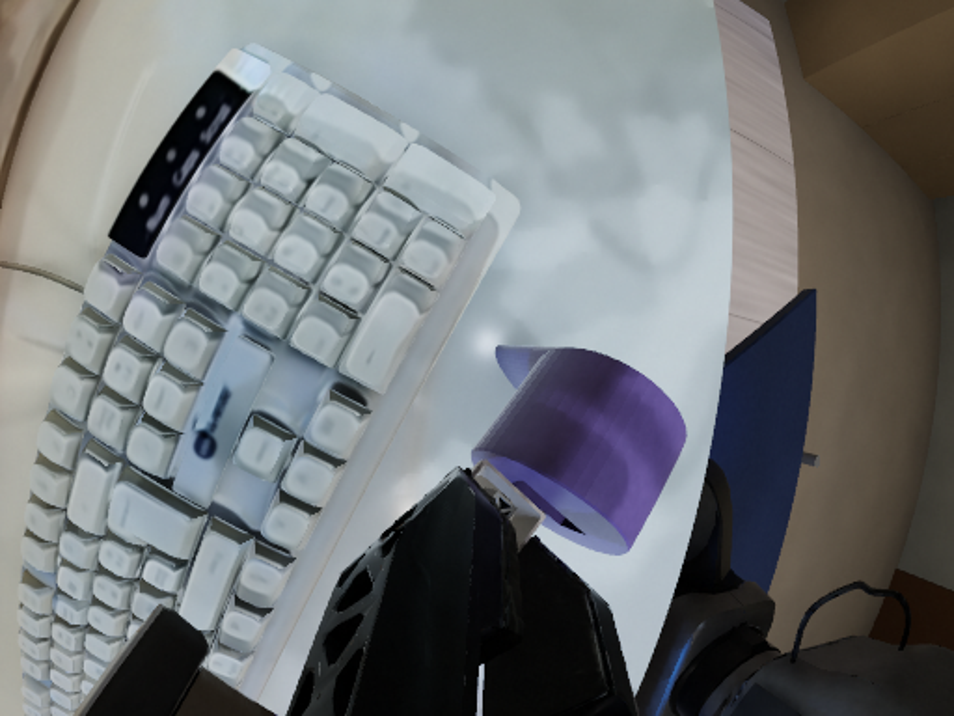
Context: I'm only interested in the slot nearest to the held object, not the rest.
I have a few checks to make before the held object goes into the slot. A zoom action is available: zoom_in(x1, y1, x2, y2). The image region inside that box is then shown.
zoom_in(410, 340, 690, 620)
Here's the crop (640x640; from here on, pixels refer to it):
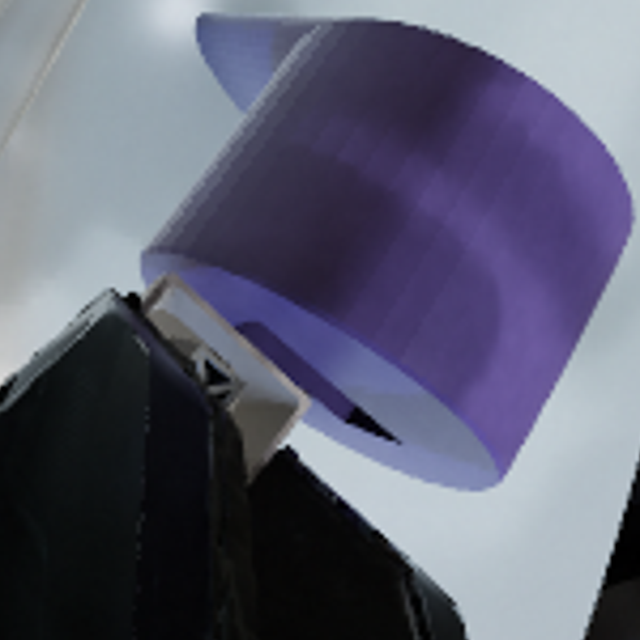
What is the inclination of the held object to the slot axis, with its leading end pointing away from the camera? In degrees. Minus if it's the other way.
1
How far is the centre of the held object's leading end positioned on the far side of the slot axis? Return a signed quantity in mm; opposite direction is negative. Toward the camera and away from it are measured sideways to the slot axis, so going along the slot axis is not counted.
1
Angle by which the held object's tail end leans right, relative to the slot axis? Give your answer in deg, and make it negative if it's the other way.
-2
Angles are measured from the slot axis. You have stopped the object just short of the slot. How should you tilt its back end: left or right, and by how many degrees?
Right, 2°
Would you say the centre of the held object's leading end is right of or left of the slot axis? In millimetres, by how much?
11 mm left
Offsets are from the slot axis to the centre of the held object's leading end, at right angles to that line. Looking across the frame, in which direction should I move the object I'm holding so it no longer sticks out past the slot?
To the right.
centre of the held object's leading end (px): (226, 334)
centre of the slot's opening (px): (312, 382)
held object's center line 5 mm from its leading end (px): (199, 369)
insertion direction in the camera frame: [0.58, -0.71, 0.40]
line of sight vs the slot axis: 77°
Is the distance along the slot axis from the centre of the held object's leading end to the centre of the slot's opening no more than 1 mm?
yes
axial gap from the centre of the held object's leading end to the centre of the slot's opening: 1 mm
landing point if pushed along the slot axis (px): (229, 330)
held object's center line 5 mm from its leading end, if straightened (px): (200, 370)
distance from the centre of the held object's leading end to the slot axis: 11 mm
